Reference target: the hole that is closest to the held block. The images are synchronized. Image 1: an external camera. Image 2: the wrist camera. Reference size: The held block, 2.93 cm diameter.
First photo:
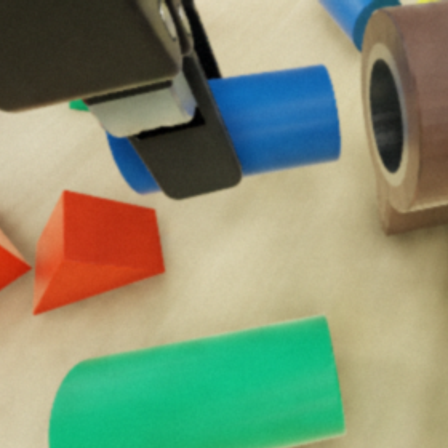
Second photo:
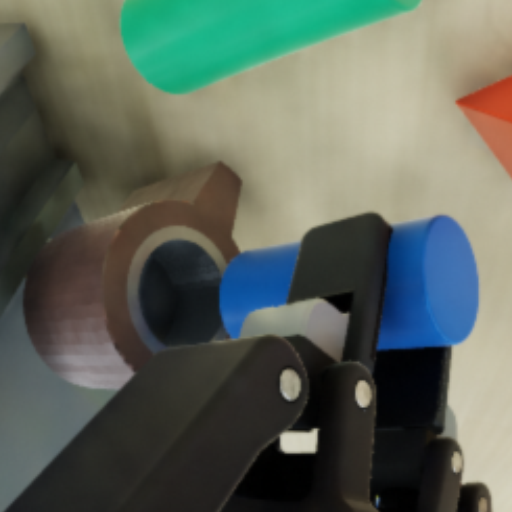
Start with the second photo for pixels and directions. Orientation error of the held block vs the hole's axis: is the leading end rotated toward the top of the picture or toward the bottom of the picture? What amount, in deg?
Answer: 0°
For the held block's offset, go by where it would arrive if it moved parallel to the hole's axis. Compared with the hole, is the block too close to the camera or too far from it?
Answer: Too far
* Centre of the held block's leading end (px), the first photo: [331, 114]
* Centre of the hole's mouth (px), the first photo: [384, 118]
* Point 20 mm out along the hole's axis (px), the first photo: [314, 129]
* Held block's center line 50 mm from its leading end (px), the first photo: [166, 140]
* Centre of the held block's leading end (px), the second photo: [256, 302]
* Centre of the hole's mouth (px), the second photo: [184, 295]
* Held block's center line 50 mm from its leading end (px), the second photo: [413, 283]
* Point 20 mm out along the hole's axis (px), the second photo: [234, 288]
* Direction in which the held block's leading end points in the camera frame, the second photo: [-0.78, 0.15, 0.61]
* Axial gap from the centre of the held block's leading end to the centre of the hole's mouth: 1.27 cm
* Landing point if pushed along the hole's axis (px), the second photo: [225, 305]
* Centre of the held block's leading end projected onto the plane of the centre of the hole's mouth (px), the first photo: [370, 108]
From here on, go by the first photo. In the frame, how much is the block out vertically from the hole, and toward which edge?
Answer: 3.6 mm, toward the top edge
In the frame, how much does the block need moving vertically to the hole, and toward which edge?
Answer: 3.6 mm, toward the bottom edge
